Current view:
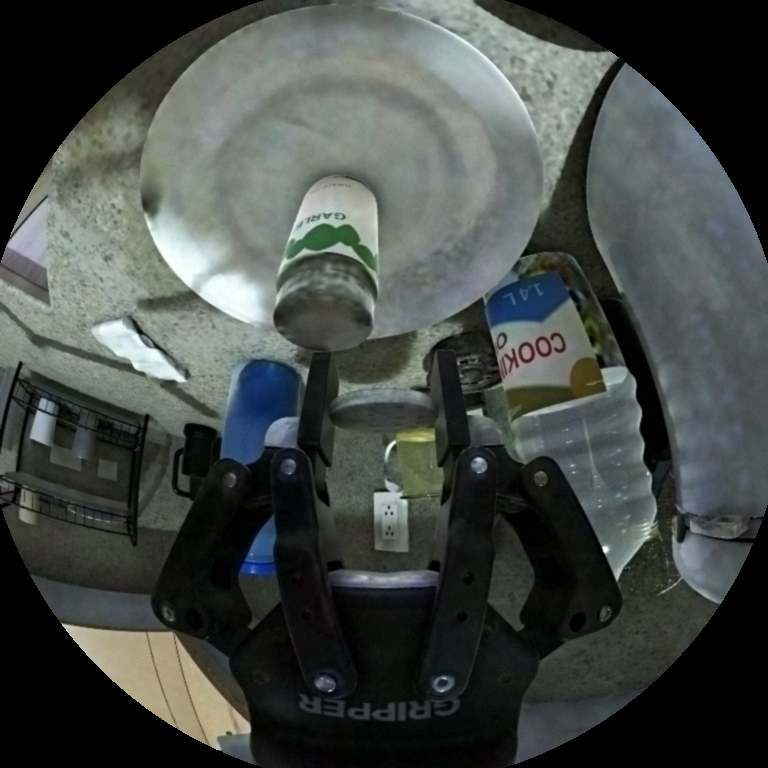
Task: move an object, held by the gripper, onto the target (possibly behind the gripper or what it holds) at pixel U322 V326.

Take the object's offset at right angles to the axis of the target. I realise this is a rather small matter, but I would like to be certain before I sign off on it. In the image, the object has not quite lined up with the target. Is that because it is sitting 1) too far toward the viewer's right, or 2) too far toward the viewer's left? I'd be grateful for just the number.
1
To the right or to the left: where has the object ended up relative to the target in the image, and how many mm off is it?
To the right, 23.9 mm
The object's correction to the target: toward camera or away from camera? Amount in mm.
Toward camera, 1.5 mm.
